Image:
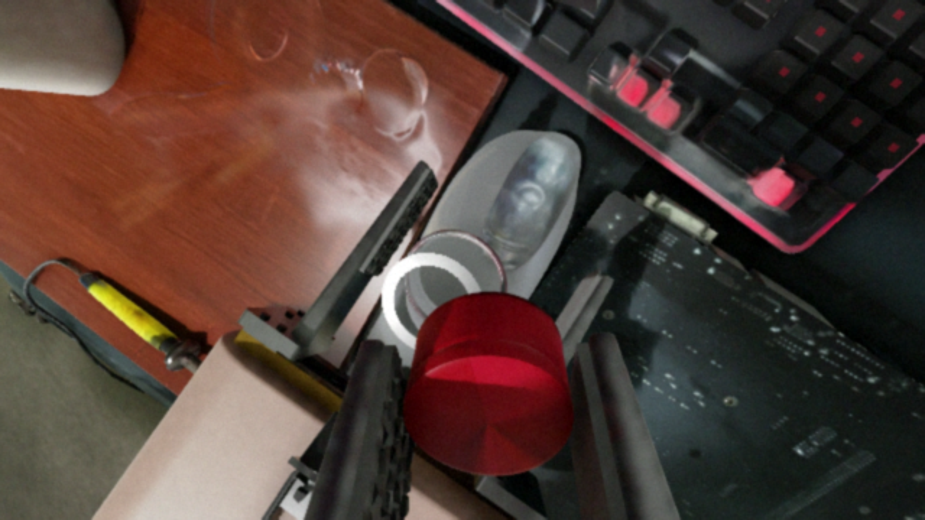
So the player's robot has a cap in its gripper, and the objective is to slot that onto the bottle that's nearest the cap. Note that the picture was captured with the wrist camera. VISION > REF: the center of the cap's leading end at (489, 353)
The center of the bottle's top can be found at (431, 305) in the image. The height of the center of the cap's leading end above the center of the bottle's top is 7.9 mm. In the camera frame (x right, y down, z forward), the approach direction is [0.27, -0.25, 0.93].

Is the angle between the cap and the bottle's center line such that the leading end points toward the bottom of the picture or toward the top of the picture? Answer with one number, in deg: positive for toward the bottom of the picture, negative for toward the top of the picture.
-14

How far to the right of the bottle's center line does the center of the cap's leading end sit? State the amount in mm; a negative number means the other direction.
15

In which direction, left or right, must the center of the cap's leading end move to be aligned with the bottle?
Left

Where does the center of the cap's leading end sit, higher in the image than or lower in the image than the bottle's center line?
Lower

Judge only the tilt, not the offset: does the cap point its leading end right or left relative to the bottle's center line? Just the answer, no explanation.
Left

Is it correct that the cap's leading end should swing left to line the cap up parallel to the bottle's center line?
No

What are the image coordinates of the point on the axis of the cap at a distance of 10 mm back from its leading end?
(488, 389)

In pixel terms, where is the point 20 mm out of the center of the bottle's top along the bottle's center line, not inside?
(395, 343)

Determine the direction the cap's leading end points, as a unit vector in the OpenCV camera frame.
[0.06, -0.49, 0.87]

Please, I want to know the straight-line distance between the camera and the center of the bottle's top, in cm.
10.0 cm

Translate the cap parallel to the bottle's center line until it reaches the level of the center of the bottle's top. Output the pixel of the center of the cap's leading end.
(496, 337)

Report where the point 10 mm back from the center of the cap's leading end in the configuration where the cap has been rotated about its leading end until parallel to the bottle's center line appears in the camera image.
(477, 377)
